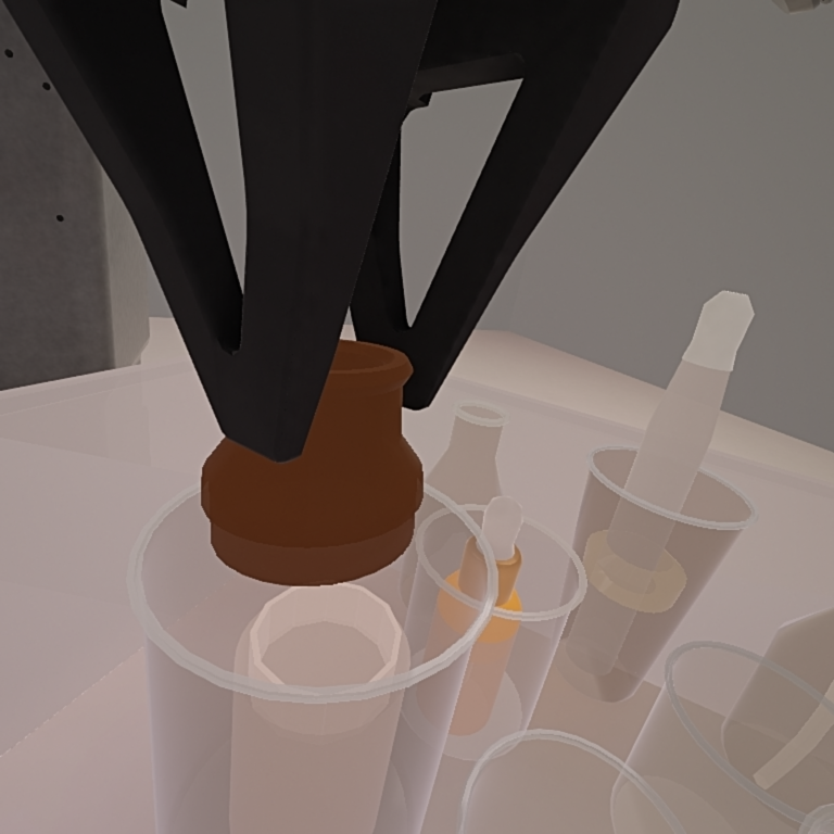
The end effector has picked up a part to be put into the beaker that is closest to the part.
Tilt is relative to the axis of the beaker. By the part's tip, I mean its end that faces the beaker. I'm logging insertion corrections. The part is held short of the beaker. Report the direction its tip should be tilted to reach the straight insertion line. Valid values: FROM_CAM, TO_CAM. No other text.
FROM_CAM

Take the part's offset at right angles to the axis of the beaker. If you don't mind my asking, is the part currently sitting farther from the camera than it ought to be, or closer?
closer

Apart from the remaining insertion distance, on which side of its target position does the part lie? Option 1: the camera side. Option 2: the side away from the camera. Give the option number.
1

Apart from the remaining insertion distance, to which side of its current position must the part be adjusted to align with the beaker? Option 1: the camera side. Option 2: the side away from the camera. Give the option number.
2

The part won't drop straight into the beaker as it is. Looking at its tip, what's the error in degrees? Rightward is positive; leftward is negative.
+5°

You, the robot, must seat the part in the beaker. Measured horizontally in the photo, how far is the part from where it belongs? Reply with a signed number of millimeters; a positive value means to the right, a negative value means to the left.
-2.7 mm

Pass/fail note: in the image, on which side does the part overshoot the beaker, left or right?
Left
